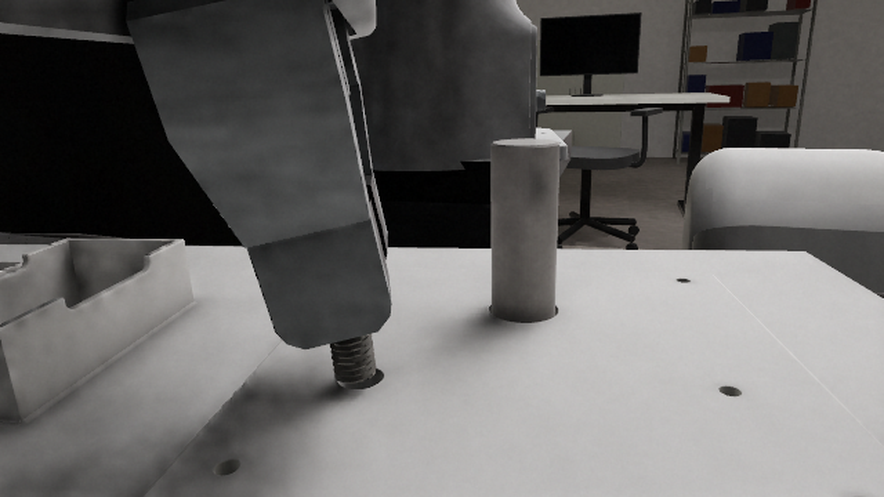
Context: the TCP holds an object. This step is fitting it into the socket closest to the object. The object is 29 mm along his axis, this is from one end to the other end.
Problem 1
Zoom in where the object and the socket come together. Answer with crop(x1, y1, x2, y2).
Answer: crop(270, 300, 410, 440)
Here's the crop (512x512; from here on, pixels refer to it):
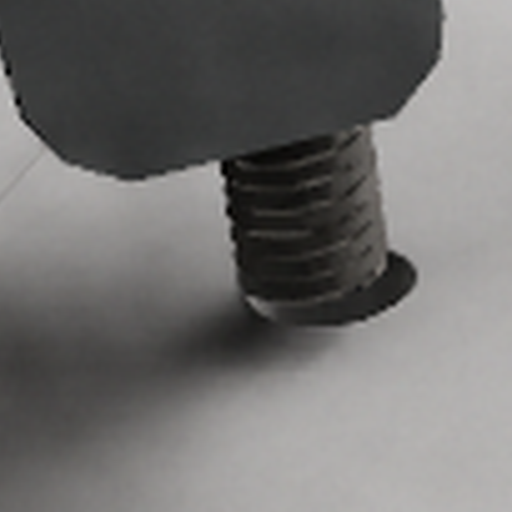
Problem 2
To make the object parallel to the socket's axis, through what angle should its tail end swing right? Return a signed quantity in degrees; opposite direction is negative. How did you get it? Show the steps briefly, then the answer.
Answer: Leading end at [314, 270]
10 mm back along its center line: [289, 99]
If it were straight, that would be at [301, 96]
The difference has a component of 11.6 px left
At about 19.57 px/mm, that's 11.6 / 19.57 = 0.6 mm
Its tail end leans asin(0.6 / 10) = 3° that way, so its leading end points right
Answer: 3
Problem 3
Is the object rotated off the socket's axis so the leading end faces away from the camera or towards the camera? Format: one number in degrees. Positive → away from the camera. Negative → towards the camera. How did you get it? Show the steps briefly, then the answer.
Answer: If it were straight, the object would be seen about 62° from end-on
It's seen about 61° from end-on
Its tail end leans 62 - 61 = 1° towards the camera, so its leading end points away from the camera
Answer: 1
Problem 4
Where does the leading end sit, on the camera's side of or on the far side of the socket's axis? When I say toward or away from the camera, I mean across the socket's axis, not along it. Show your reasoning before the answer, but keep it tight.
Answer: Leading end at [314, 270], socket at [332, 282]
Gap along the axis ≈ 1.9 mm
Pushed straight in, it lands at [316, 302]
Its miss has a component of 18.6 px towards the camera
Scale that way ≈ 9.01 px/mm
Offset = 18.6 / 9.01 = 2.1 mm
Answer: camera's side
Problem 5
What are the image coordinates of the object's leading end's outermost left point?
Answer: [236, 282]
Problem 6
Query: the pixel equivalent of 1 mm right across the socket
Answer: 18.6
